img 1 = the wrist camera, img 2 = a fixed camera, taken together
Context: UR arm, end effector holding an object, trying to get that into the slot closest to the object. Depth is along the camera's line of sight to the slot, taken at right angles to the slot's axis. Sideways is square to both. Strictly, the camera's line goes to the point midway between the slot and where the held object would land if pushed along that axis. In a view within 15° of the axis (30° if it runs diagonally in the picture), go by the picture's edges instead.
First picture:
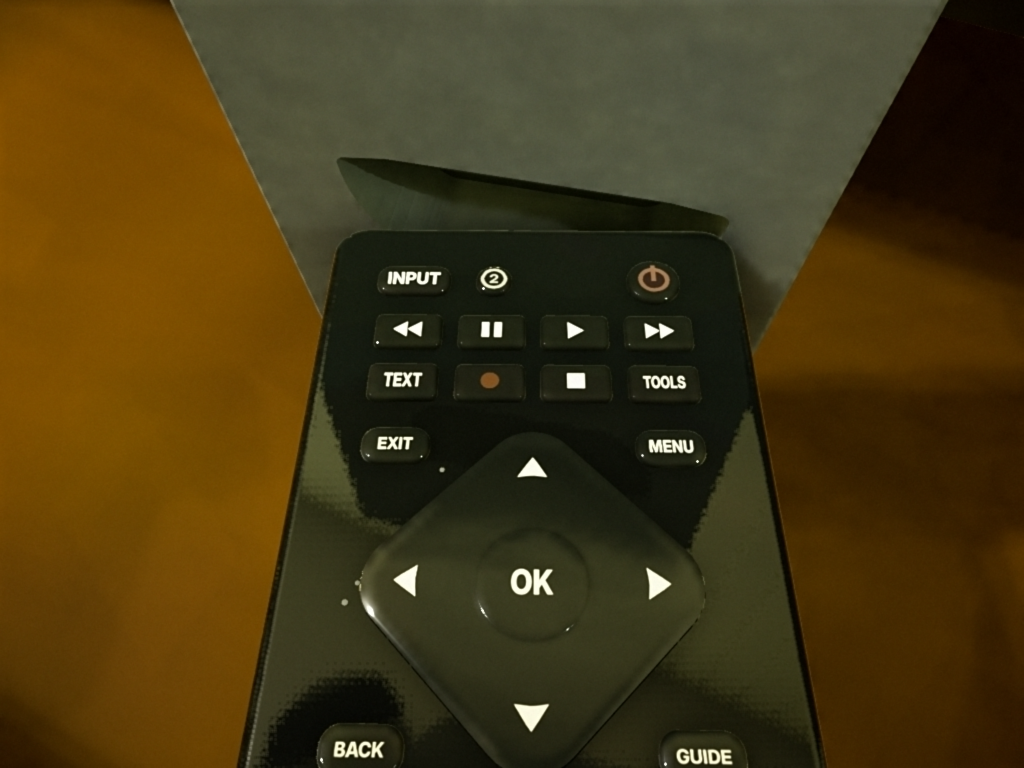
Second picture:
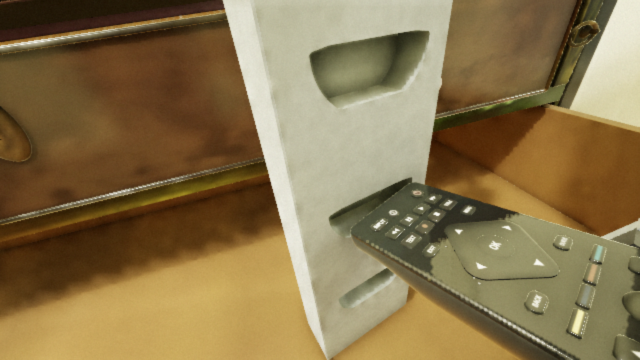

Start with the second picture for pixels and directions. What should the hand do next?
Tilt the object's tail end 13° toward the bottom of the picture, pivoting on its leading end. Move the object 0.0031 m to the near side. Then slide it straight in.
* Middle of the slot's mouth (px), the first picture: (527, 231)
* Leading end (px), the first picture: (532, 272)
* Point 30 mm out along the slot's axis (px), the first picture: (481, 408)
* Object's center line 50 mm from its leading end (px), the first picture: (531, 604)
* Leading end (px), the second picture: (383, 216)
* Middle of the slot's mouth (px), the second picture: (373, 209)
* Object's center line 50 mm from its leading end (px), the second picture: (488, 264)
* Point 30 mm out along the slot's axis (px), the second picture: (416, 244)
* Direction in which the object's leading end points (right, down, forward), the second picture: [-0.64, -0.27, 0.72]
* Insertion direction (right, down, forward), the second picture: [-0.49, -0.43, 0.75]
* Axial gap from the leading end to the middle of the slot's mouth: 0.0055 m
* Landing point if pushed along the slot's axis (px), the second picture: (376, 211)
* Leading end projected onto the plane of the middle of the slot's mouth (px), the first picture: (540, 243)
